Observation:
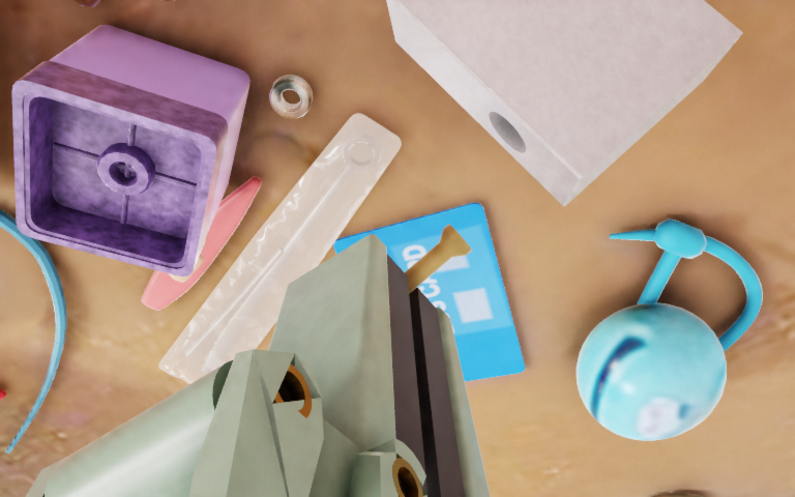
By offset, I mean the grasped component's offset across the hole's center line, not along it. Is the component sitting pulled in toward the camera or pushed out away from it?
Pushed out away from the camera, 11.7 mm.
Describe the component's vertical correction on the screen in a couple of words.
Move it up
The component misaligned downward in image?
Yes
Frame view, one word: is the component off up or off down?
down
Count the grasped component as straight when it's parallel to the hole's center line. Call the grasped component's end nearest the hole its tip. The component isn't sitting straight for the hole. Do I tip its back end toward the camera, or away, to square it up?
Toward
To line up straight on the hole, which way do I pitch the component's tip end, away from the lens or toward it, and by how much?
Away from the lens, 3°
